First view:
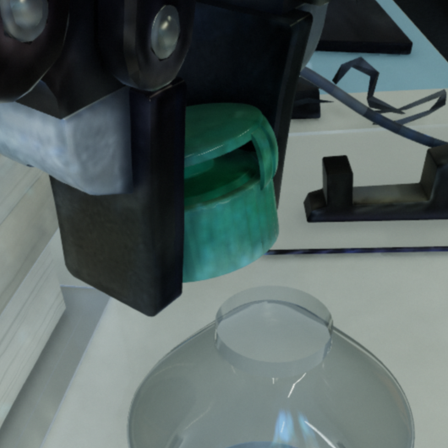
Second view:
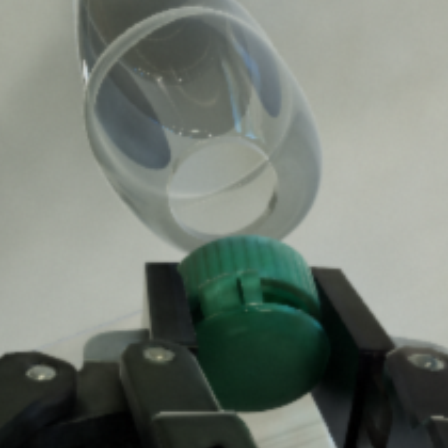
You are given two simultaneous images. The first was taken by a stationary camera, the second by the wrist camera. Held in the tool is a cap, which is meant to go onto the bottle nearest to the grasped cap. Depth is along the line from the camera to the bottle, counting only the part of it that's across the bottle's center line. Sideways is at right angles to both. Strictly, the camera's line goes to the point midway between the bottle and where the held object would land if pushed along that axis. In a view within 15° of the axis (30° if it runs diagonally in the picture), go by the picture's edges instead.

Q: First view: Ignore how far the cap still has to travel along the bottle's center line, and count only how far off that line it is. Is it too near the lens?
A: No

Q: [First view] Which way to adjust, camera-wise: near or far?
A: Near.

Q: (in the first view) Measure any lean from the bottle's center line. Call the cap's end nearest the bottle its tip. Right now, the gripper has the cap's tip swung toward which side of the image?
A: Right

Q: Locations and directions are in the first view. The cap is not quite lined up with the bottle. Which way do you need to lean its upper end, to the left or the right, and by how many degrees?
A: To the right, 9°

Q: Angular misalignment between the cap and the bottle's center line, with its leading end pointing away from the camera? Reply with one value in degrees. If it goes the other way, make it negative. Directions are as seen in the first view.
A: -6

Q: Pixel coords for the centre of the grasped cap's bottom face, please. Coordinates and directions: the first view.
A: (200, 242)

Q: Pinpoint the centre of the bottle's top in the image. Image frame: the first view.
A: (272, 336)

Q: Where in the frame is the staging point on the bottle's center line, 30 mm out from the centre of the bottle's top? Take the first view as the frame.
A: (281, 203)

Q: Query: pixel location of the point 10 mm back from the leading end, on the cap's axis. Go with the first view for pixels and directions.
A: (189, 191)

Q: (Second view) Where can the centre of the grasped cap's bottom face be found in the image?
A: (238, 291)

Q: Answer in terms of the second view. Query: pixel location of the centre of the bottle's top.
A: (220, 186)

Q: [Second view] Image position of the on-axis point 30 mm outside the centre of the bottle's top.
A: (244, 250)

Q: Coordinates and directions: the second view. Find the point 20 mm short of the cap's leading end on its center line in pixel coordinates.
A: (253, 362)

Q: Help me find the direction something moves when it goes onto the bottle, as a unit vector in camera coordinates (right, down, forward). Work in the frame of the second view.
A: [0.02, -0.48, 0.88]

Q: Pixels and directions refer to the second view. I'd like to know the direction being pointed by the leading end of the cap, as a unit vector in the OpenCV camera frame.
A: [0.03, -0.63, 0.77]

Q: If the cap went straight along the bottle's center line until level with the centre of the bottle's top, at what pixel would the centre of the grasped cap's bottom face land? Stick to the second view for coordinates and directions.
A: (225, 248)

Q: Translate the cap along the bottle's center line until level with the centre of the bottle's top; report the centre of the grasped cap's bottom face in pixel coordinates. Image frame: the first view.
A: (204, 317)
